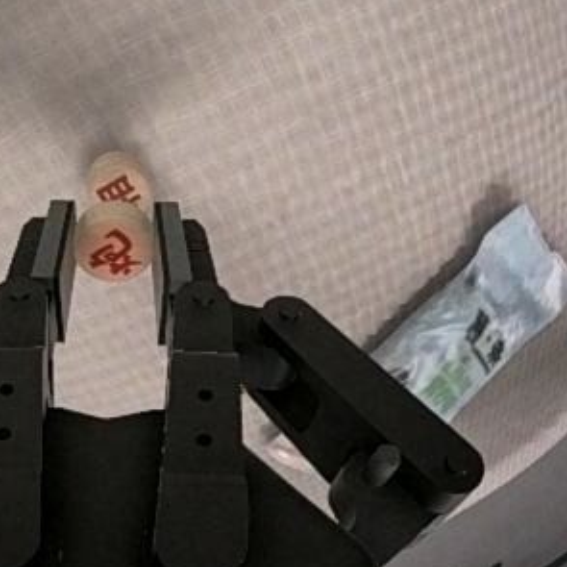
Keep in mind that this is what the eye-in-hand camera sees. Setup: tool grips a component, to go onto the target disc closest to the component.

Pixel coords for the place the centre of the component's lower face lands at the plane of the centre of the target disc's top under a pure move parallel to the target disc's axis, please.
(115, 185)

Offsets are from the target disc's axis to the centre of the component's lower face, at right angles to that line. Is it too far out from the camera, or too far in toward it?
Too far in toward the camera, 5.0 mm.

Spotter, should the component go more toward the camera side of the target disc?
No

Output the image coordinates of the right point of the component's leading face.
(153, 232)

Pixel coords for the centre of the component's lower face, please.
(114, 231)

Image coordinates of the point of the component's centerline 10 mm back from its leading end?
(113, 251)

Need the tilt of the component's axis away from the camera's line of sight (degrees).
34

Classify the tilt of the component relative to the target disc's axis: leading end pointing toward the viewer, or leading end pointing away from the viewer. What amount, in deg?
5° toward

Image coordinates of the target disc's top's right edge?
(151, 198)

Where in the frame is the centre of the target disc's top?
(119, 197)

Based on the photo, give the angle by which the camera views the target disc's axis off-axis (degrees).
25
